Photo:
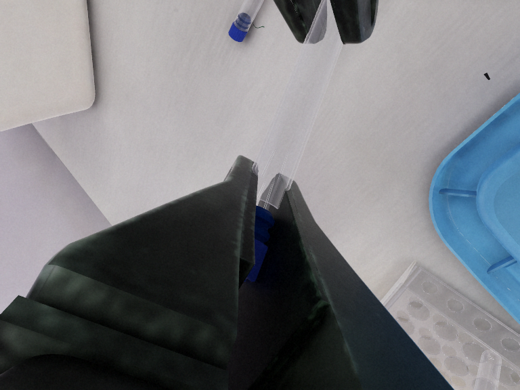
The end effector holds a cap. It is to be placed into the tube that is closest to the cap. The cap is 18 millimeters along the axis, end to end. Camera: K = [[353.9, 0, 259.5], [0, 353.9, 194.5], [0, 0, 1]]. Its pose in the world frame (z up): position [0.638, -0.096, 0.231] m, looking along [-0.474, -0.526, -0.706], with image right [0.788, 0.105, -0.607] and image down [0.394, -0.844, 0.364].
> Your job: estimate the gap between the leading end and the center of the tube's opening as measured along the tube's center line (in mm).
2.2 mm
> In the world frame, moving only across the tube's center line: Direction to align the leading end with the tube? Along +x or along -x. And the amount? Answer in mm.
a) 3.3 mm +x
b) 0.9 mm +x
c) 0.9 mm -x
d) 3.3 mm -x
c
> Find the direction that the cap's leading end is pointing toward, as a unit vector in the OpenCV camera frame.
[0.34, -0.87, 0.35]
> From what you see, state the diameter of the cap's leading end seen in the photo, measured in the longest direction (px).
38 px
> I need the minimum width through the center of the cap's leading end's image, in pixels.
12 px
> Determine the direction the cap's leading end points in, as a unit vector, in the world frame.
[-0.24, 0.58, -0.78]
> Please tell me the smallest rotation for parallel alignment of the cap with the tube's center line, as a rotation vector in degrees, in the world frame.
[5, -1, -2]
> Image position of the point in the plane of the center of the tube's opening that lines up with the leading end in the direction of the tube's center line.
[261, 203]
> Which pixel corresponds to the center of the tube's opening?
[260, 204]
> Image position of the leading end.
[258, 211]
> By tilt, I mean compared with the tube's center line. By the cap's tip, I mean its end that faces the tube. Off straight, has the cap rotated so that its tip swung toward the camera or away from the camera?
Away from the camera
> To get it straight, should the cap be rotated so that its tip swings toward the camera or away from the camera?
Toward the camera
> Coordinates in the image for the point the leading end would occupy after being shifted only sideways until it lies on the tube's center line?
[257, 212]
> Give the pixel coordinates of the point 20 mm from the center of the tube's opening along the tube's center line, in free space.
[232, 275]
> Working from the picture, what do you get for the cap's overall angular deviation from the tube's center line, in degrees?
6 deg
